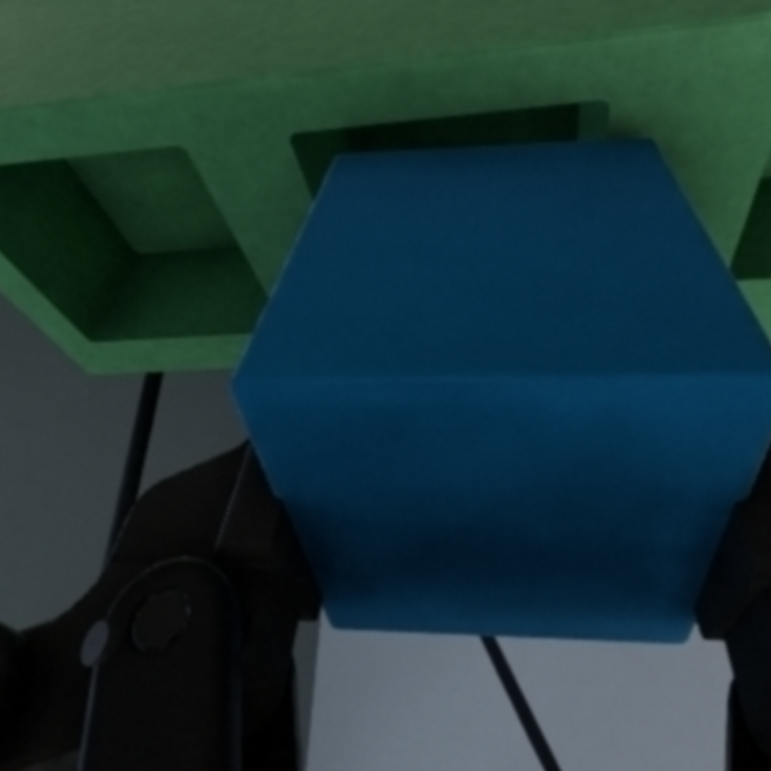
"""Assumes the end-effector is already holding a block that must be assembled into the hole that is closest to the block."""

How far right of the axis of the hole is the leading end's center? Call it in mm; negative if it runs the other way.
5.8
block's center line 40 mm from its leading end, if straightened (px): [502, 500]
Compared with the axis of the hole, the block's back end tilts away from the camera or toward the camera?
toward
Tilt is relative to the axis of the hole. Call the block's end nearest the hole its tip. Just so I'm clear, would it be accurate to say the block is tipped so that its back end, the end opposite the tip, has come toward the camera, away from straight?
Yes
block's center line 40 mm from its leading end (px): [498, 469]
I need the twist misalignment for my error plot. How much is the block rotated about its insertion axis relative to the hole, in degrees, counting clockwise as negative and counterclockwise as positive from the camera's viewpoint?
-3°
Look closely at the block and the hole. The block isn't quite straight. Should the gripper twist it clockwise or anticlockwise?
anticlockwise
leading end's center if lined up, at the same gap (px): [460, 267]
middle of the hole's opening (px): [460, 237]
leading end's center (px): [493, 275]
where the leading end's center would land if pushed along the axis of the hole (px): [492, 244]
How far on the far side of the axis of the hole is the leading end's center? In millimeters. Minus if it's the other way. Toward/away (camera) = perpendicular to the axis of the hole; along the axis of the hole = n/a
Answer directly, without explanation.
2.2
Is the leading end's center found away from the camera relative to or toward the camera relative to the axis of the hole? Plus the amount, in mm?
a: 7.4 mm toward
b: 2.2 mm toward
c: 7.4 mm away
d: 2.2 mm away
d
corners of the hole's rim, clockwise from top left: [286, 133], [610, 98], [590, 314], [362, 327]
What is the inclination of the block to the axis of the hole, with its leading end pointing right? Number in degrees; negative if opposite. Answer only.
1
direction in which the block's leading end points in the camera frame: [0.07, -0.60, 0.80]
